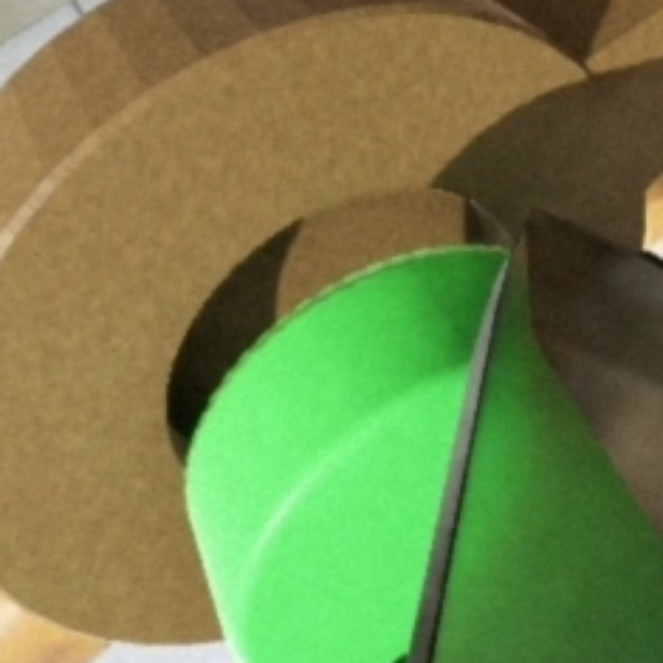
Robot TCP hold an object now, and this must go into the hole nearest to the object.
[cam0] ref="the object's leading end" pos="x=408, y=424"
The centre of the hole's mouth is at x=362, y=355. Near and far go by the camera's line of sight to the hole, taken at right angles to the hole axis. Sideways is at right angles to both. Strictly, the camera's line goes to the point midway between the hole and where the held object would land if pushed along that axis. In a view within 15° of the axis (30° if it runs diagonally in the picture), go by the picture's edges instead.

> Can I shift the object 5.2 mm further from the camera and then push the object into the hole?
No. Swing the object's tail end 5.4° to the right, pivoting on its leading end. Then make that move, and slide it straight in.
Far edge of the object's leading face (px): x=478, y=523
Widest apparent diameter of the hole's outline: 401 px
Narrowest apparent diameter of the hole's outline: 266 px
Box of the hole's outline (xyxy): [166, 187, 522, 510]
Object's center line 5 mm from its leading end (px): x=434, y=472
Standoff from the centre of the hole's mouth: 13.7 mm
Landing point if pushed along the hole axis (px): x=337, y=322
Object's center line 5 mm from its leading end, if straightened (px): x=439, y=468
